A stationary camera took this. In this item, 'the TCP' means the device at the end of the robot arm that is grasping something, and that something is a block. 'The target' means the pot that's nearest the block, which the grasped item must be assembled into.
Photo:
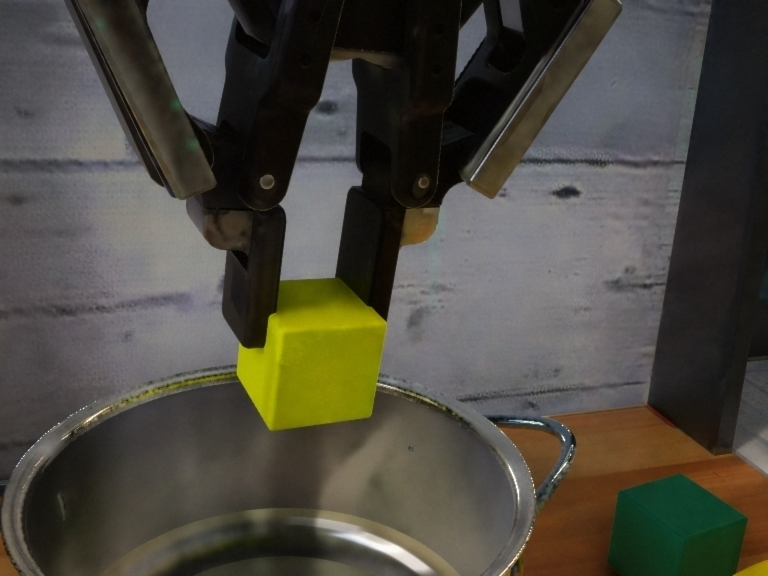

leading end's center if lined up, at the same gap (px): (279, 433)
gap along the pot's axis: 12 mm
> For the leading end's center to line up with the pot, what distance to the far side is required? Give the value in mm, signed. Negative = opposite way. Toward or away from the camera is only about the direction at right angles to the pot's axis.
-20
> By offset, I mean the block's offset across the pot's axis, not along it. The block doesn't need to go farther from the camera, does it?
No, it doesn't.
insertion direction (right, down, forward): [-0.05, 0.94, 0.33]
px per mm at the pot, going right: 3.9
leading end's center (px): (302, 396)
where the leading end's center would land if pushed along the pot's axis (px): (301, 434)
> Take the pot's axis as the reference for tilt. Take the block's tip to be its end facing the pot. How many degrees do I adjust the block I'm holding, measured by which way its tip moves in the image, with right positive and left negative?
6°
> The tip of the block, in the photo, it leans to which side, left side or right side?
left
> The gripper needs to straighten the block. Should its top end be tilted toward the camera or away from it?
away
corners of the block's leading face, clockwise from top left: (235, 375), (330, 365), (372, 418), (269, 433)
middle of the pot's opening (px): (278, 473)
